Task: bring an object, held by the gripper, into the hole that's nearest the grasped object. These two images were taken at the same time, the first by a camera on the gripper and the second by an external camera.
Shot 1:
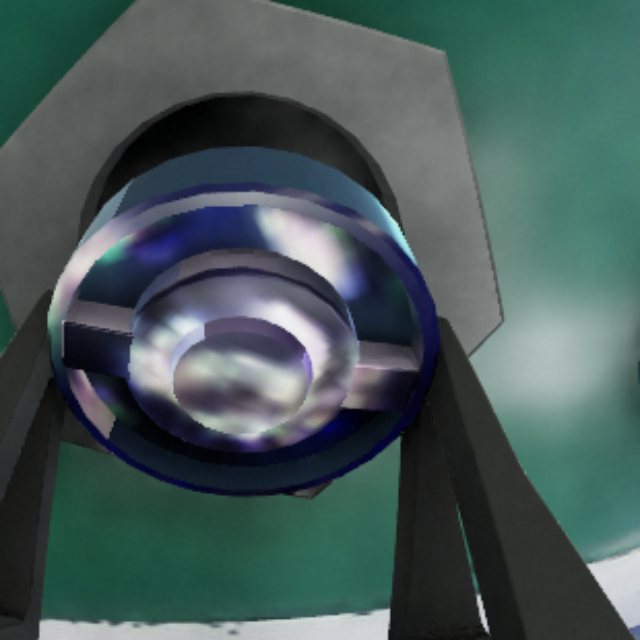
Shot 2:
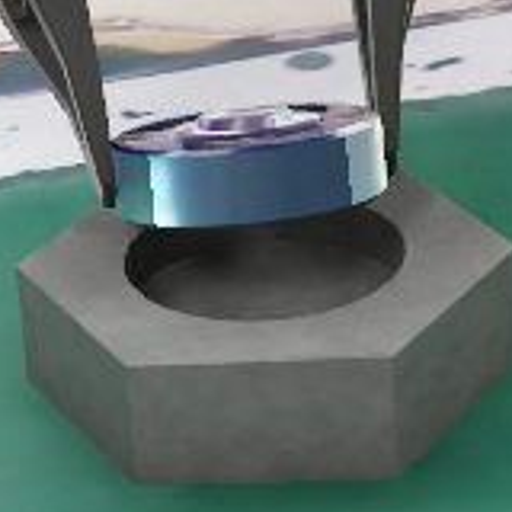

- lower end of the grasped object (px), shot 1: (244, 309)
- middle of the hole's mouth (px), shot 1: (240, 261)
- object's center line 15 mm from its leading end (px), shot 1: (242, 358)
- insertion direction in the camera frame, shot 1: [-0.02, -0.08, 1.00]
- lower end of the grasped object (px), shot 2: (251, 204)
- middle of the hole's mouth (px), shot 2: (264, 254)
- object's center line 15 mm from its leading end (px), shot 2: (245, 143)
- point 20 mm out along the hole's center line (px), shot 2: (259, 179)
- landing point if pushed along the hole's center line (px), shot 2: (254, 242)
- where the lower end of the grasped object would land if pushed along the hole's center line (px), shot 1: (244, 295)
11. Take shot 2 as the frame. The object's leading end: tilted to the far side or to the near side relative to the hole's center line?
near side
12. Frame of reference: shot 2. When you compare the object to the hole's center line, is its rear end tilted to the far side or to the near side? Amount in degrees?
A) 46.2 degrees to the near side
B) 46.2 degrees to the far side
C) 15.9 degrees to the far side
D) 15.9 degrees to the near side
C
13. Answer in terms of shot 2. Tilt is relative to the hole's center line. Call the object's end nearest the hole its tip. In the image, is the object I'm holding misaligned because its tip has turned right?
Yes
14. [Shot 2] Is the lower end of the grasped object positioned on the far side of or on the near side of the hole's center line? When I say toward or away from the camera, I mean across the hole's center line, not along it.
far side
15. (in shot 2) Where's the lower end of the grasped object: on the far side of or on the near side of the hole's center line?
far side
